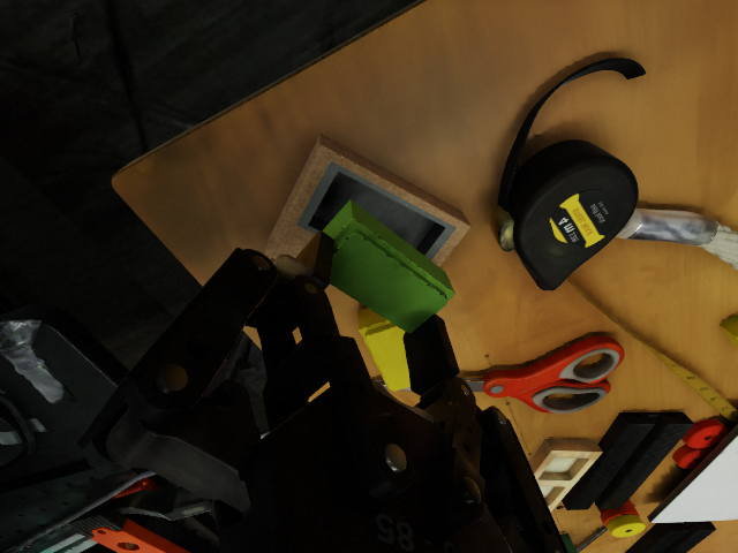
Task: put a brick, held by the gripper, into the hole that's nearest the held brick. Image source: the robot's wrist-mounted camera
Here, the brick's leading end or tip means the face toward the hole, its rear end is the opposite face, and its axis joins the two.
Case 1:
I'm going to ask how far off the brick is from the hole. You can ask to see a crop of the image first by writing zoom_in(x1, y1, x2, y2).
zoom_in(290, 150, 520, 380)
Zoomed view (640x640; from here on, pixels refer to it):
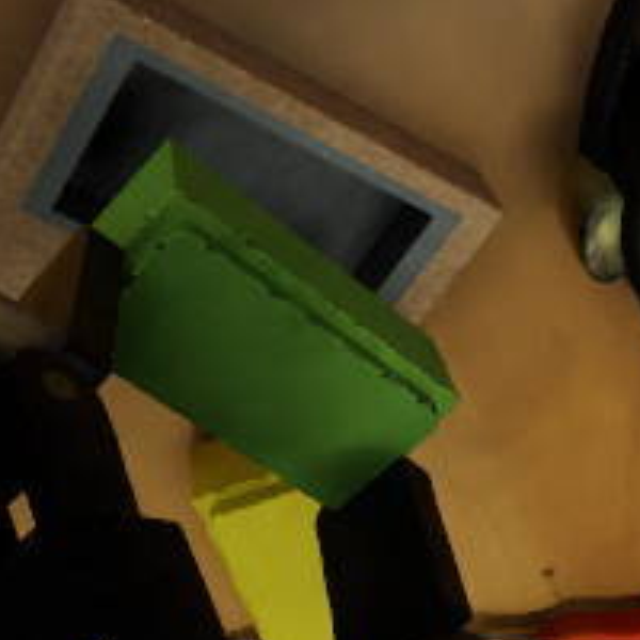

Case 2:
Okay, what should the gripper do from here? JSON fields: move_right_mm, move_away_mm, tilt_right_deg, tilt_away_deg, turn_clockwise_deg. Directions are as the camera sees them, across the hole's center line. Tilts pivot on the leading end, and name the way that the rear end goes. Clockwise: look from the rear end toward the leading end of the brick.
{"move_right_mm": 2.5, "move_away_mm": -6.7, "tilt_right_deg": -1, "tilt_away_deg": 1, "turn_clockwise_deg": -11}

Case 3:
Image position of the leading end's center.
(249, 306)

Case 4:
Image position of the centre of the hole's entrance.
(245, 213)

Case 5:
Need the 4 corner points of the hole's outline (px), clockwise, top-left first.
(133, 57), (434, 216), (339, 343), (51, 210)

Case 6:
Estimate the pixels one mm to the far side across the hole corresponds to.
4.7

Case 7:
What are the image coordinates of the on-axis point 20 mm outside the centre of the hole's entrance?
(256, 265)

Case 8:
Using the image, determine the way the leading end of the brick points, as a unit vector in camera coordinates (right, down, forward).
[-0.08, -0.55, 0.83]

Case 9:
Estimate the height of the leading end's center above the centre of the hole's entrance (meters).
0.022

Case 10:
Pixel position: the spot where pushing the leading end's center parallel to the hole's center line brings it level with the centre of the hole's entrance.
(238, 245)

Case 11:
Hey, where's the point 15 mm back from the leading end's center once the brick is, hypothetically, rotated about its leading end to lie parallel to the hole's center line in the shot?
(258, 354)
